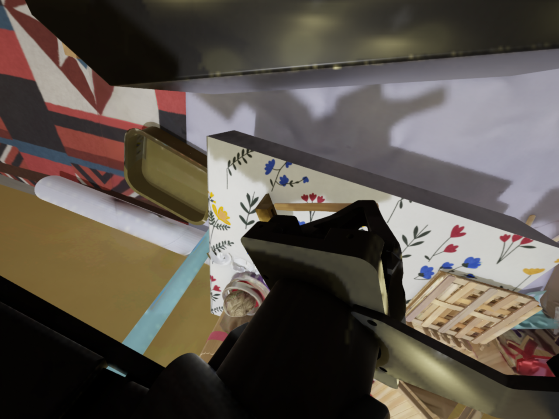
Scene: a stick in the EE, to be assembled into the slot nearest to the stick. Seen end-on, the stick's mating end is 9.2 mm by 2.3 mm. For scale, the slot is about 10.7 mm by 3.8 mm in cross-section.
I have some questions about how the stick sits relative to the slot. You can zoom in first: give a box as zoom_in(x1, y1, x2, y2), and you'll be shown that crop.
zoom_in(240, 140, 340, 240)
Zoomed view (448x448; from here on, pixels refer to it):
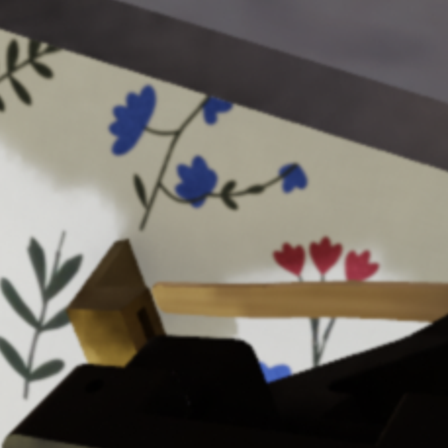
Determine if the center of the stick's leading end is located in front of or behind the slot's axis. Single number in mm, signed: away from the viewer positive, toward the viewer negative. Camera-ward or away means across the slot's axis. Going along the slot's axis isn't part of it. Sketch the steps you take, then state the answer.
Leading end at (156, 297), slot at (146, 326)
Gap along the axis ≈ 5.1 mm
Pushed straight in, it lands at (142, 297)
Its miss has a component of 4.8 px toward the viewer
Scale that way ≈ 2.45 px/mm
Offset = 4.8 / 2.45 = 2.0 mm
=> -2.0
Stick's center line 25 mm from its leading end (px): (232, 298)
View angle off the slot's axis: 48°
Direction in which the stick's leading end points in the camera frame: [-0.77, -0.02, 0.64]
